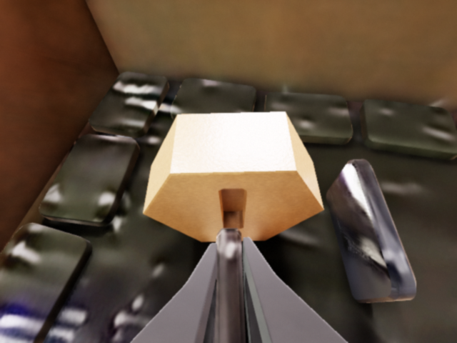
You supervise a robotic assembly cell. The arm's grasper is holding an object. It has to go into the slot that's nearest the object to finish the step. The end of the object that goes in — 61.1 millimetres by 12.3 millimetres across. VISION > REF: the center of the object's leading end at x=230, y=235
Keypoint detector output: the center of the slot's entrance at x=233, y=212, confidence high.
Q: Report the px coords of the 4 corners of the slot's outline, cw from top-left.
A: x=218, y=188, x=248, y=188, x=243, y=228, x=223, y=229
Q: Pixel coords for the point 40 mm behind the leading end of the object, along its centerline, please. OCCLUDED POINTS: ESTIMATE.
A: x=231, y=316
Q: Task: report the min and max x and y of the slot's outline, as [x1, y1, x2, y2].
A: [218, 188, 248, 229]
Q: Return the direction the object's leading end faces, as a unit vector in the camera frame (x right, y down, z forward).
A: [-0.02, -0.91, 0.41]
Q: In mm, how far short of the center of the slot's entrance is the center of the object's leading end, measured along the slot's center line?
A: 12.4 mm
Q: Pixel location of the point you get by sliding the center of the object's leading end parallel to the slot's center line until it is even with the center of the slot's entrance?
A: x=229, y=214
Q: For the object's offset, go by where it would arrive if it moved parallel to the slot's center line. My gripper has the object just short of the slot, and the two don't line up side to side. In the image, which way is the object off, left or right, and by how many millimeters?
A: Left, 2.2 mm
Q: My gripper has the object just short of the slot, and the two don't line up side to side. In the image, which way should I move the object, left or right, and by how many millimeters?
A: Right, 2.2 mm
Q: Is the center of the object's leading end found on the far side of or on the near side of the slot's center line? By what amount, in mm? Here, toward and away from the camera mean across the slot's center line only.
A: Far side, 2.8 mm
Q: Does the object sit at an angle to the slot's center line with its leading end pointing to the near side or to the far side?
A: Near side
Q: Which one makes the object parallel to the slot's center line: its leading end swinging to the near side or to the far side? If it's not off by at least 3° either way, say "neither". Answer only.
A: Far side
